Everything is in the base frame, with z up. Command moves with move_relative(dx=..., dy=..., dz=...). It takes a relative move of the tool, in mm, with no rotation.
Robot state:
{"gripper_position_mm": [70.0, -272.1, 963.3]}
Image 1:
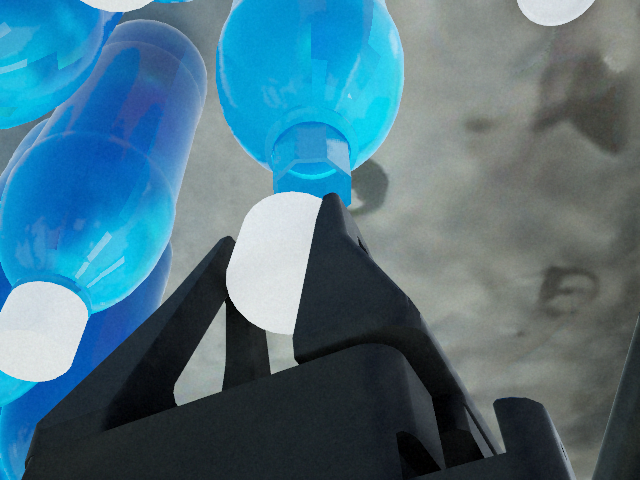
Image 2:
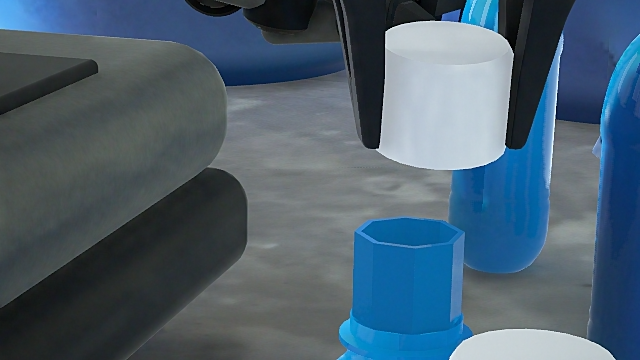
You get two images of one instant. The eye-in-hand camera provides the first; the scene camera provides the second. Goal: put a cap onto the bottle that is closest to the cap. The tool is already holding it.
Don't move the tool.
move_relative(dx=0.0, dy=0.0, dz=0.0)
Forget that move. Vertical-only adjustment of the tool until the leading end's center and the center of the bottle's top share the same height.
move_relative(dx=0.0, dy=0.0, dz=-21.5)
